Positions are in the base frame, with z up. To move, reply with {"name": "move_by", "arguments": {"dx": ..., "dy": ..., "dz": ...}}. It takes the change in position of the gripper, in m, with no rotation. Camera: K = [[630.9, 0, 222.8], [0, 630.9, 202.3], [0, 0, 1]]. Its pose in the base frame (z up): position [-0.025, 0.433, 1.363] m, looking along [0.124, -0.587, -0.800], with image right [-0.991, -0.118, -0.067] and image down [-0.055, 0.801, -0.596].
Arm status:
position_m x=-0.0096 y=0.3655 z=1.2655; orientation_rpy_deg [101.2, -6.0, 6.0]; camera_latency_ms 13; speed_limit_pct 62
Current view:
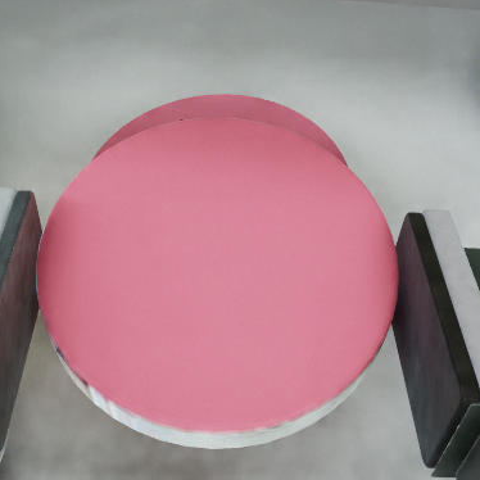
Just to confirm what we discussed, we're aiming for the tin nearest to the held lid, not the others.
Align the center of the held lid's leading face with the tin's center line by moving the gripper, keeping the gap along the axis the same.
{"name": "move_by", "arguments": {"dx": 0.0057, "dy": -0.0295, "dz": 0.0000}}

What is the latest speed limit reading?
62%

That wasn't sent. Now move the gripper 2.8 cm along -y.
{"name": "move_by", "arguments": {"dx": 0.0000, "dy": -0.0280, "dz": 0.0000}}
